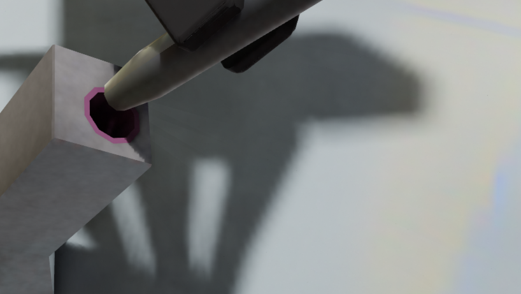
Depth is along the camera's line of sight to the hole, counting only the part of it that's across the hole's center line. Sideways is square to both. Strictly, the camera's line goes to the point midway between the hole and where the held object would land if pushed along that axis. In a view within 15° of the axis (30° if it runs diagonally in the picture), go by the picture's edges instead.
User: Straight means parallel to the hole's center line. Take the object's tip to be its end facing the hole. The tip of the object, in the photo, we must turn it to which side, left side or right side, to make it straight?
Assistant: right
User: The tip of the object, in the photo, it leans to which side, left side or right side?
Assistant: left
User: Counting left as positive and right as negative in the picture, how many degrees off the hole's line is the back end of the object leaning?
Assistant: -9°
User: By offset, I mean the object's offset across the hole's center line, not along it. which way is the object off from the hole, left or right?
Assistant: left
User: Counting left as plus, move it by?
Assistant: -1.9 mm
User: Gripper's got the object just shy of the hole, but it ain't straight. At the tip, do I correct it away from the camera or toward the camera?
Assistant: Toward
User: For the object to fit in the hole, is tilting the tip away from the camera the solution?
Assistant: No
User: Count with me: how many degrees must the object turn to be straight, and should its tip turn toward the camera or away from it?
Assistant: 5 degrees, toward the camera.
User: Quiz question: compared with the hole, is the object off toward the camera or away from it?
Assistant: Away from it
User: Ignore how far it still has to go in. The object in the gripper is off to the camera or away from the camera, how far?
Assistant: Away from the camera, 2.2 mm.
